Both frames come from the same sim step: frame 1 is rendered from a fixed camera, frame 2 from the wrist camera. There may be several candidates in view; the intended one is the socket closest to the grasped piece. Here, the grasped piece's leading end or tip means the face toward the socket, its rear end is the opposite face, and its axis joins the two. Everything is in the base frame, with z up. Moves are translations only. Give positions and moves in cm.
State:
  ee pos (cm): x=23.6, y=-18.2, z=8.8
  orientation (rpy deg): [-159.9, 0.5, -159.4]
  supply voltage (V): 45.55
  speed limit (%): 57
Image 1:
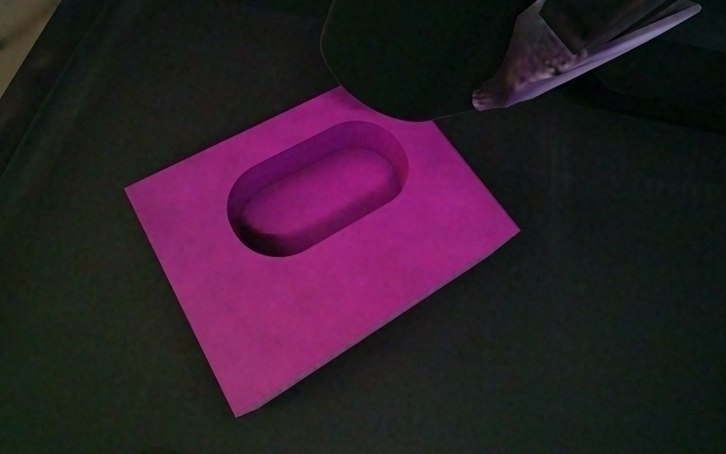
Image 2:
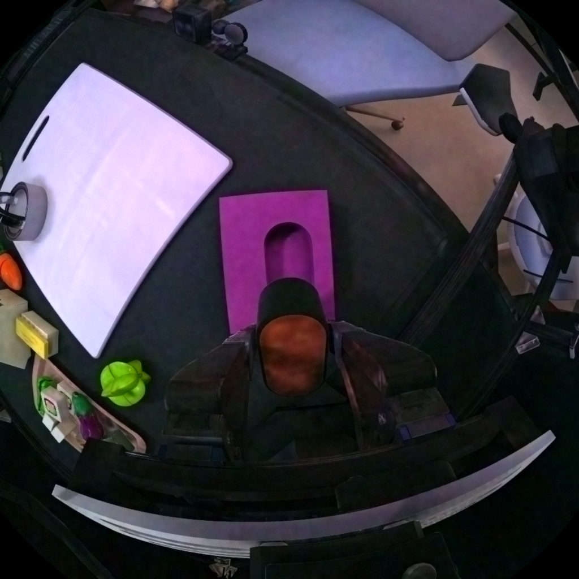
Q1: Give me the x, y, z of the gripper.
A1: x=23.6, y=-18.2, z=8.8

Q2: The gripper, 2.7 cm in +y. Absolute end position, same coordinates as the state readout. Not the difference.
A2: x=23.6, y=-15.5, z=8.8

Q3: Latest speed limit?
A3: 57%

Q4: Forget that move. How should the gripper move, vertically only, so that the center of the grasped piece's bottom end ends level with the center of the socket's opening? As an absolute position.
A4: x=23.6, y=-18.2, z=4.5
